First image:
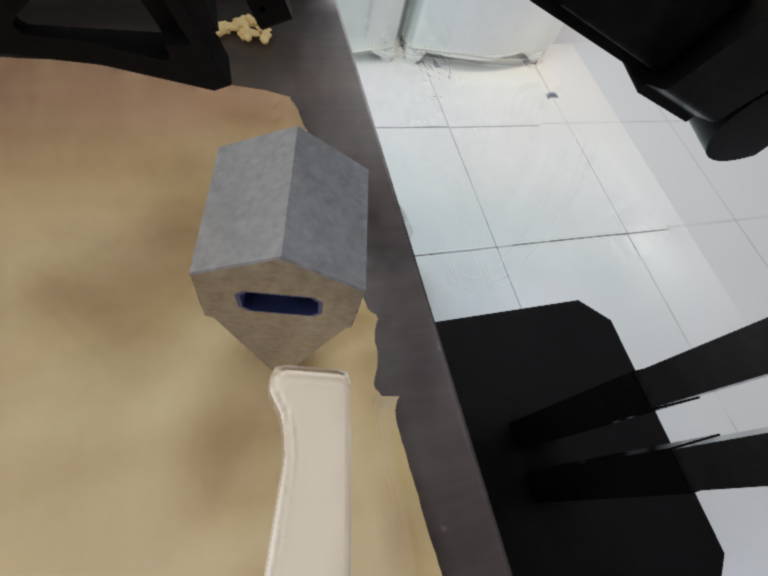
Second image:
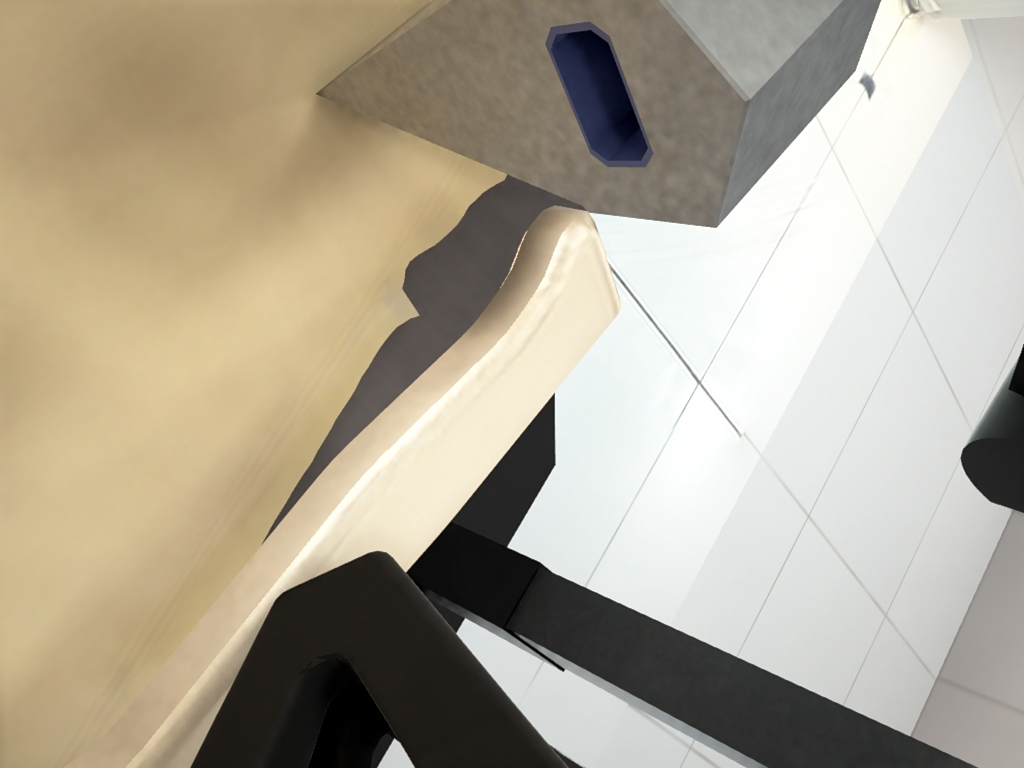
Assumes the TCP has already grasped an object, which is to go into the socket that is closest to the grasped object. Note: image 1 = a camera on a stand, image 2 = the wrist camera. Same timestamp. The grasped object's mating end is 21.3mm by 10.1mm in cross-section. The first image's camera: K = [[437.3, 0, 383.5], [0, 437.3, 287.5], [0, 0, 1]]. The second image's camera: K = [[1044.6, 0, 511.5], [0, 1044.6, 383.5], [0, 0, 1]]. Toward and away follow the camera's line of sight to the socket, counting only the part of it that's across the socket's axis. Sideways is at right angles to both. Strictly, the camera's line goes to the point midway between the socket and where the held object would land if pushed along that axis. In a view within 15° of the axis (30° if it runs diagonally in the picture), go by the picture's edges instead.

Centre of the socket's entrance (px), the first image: (280, 304)
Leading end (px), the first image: (310, 370)
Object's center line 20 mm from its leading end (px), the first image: (306, 450)
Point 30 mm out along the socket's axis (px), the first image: (268, 402)
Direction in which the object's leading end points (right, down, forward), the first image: [-0.03, -0.88, 0.48]
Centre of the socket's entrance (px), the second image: (599, 99)
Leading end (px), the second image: (590, 253)
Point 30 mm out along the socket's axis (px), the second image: (479, 214)
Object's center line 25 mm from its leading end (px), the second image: (487, 371)
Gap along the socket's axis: 24.0 mm
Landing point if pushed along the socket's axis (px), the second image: (681, 158)
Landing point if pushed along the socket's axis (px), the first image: (317, 289)
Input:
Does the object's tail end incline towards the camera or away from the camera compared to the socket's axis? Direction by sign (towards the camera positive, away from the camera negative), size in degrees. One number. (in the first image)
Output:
1
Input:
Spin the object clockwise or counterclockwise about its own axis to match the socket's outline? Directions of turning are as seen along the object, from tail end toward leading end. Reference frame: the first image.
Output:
Counterclockwise
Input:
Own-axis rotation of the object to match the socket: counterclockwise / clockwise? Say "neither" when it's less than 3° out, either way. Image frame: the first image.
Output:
Counterclockwise
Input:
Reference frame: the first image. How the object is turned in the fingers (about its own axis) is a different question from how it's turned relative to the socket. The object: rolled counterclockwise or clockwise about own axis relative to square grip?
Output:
Clockwise
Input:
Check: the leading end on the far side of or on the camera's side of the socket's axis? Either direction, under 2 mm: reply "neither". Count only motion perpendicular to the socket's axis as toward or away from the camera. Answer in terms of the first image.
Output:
Camera's side
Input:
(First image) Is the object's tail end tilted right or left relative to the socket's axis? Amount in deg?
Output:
1° right
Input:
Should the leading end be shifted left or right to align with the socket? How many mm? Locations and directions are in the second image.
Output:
15.6 mm left
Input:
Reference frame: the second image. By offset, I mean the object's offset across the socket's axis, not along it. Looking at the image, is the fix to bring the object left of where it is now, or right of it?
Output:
The fix is to bring it left.
